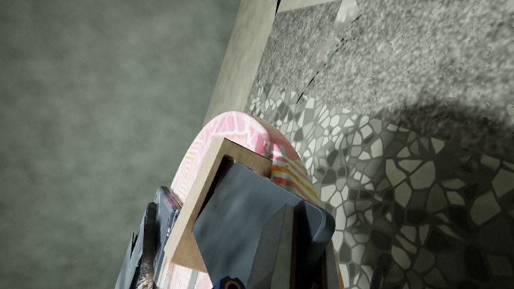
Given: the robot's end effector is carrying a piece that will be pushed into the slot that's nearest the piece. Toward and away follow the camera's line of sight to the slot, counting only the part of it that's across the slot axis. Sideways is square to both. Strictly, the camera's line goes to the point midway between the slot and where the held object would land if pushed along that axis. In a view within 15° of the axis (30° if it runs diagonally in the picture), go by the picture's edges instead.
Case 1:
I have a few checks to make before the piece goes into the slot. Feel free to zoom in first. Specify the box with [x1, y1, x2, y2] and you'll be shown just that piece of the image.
[140, 110, 300, 270]
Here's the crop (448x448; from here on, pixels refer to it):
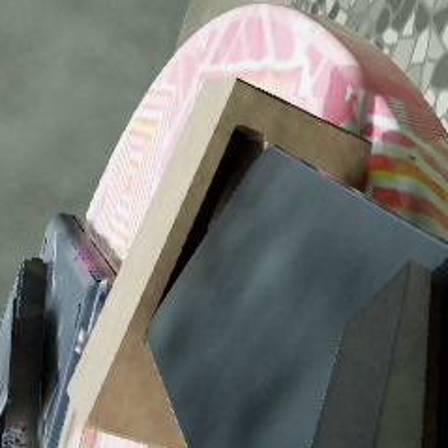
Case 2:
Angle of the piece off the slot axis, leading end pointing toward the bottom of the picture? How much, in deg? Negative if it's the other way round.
-7
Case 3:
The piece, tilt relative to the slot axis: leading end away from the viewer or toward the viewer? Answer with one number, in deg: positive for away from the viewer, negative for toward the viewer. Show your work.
Leading end at (214, 241)
50 mm back along its center line: (252, 287)
If it were straight, that would be at (267, 270)
The difference has a component of 4.2 px toward the viewer
At about 3.34 px/mm, that's 4.2 / 3.34 = 1.3 mm
Its back end leans asin(1.3 / 50) = 1° that way, so its leading end points away from the viewer
Answer: 1
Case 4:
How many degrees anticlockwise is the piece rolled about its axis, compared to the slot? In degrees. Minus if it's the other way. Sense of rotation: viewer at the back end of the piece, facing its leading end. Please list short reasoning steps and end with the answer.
Across its leading end, its midline runs from (157, 328) to (270, 155)
Matched to the slot, that would run from (170, 334) to (258, 149)
So it's rolled about 8° clockwise
Answer: -8
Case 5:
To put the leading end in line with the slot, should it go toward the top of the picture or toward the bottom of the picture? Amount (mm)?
0.0 mm
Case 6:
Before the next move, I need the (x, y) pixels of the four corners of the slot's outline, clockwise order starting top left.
(237, 121), (270, 136), (176, 356), (140, 344)
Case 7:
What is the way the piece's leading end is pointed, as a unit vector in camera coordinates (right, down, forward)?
[-0.33, -0.10, 0.94]
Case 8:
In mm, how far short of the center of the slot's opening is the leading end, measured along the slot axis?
8.3 mm
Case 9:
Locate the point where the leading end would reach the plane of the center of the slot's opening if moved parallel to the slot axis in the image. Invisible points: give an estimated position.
(207, 237)
